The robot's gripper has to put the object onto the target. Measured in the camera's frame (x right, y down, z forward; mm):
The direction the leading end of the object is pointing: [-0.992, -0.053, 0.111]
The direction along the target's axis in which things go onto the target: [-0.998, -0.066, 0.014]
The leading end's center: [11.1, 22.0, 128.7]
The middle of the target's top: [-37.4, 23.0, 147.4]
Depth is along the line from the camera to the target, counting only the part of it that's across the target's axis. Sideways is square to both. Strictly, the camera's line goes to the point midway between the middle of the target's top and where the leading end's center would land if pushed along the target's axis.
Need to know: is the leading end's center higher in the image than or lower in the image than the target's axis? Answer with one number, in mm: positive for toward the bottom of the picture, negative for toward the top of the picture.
-1.1

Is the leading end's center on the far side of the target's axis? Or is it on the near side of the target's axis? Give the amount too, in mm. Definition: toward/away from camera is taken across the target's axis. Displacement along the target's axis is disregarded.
18.5 mm to the near side

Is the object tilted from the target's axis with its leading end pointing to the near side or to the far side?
Far side
